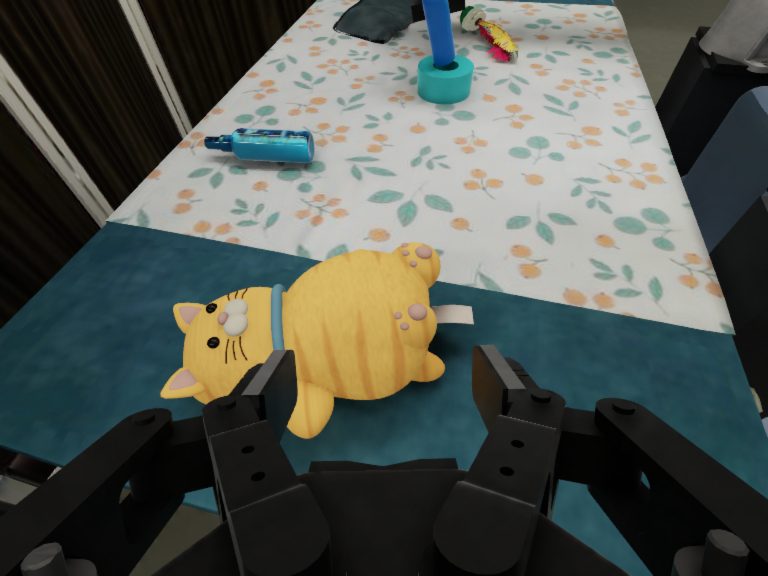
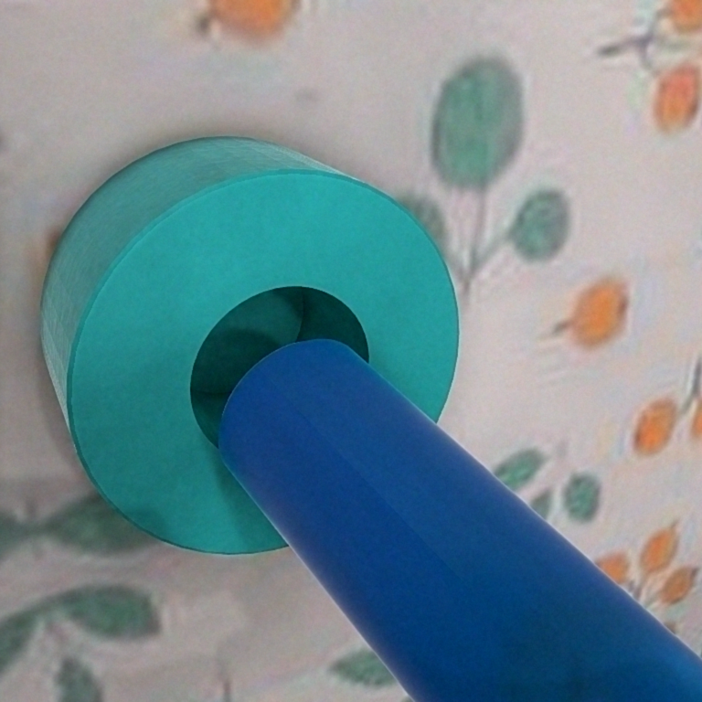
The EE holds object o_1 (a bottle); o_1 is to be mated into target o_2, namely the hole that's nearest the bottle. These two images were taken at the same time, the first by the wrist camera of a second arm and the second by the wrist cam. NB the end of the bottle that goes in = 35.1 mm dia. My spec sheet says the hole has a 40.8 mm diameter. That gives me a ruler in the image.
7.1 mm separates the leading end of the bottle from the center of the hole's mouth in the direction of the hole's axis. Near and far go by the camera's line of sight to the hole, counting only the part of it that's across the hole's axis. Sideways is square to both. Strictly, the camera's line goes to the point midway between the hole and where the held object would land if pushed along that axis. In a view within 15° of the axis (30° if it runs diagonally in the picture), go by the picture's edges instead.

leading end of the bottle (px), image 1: (444, 59)
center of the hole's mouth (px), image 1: (445, 65)
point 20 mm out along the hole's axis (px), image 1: (447, 51)
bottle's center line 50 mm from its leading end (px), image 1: (439, 27)
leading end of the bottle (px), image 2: (287, 404)
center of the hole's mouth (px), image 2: (283, 378)
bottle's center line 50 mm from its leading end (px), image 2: (443, 570)
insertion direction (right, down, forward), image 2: [-0.43, -0.37, 0.83]
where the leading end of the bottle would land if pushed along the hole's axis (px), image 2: (275, 390)
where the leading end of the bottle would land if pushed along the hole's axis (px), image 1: (444, 64)
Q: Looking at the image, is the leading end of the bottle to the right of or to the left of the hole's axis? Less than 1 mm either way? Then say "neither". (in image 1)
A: left
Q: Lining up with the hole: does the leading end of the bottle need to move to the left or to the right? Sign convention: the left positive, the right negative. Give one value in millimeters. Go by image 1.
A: -2.4
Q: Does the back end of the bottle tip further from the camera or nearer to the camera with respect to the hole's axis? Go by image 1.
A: nearer
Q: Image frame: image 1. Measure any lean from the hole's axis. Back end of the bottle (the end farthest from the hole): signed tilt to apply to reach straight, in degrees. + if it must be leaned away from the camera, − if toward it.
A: 9.6°
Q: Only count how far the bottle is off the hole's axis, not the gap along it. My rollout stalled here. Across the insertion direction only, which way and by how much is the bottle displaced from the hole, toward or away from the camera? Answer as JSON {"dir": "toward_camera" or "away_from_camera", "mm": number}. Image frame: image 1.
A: {"dir": "away_from_camera", "mm": 2.3}
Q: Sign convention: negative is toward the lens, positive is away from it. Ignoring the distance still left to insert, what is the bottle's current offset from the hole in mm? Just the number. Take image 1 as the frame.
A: 2.3
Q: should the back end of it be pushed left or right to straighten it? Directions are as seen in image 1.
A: right
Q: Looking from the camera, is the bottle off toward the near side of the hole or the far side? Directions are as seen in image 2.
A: Far side
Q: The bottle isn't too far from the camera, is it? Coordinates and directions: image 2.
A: Yes, it is.
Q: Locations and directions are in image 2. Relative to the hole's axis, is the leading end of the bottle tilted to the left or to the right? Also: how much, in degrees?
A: left, 1.5°
